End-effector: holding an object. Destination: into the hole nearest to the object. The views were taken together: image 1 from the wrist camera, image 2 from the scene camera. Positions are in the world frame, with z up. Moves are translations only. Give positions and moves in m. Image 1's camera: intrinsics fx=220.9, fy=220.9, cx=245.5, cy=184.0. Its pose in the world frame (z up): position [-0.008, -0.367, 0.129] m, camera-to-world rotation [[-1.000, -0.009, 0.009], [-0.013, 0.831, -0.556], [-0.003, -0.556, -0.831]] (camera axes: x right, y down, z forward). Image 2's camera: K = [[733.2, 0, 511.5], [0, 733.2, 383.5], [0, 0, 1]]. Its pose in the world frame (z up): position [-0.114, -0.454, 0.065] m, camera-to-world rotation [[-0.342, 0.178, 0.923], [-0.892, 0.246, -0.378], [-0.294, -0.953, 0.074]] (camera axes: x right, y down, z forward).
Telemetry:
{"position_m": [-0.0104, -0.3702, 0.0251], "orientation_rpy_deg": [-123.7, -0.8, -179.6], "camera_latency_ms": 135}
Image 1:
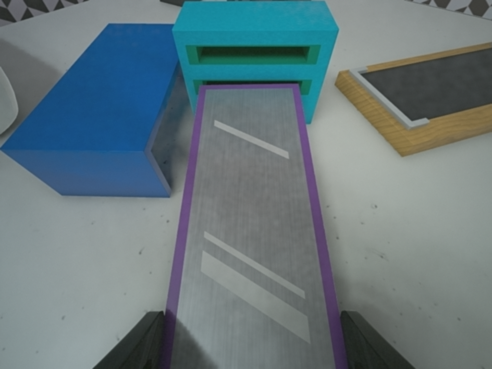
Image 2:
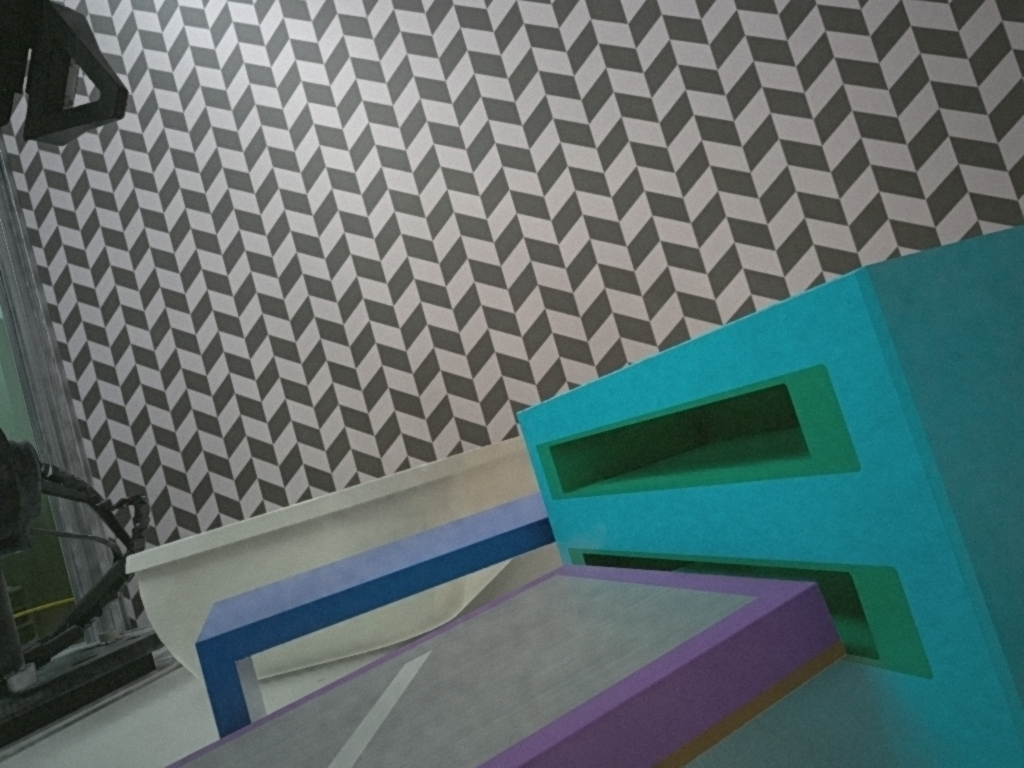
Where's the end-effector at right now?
[-0.0104, -0.3702, 0.0251]
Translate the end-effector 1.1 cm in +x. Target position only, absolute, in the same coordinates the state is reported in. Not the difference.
[0.0006, -0.3702, 0.0251]
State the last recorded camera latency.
135 ms
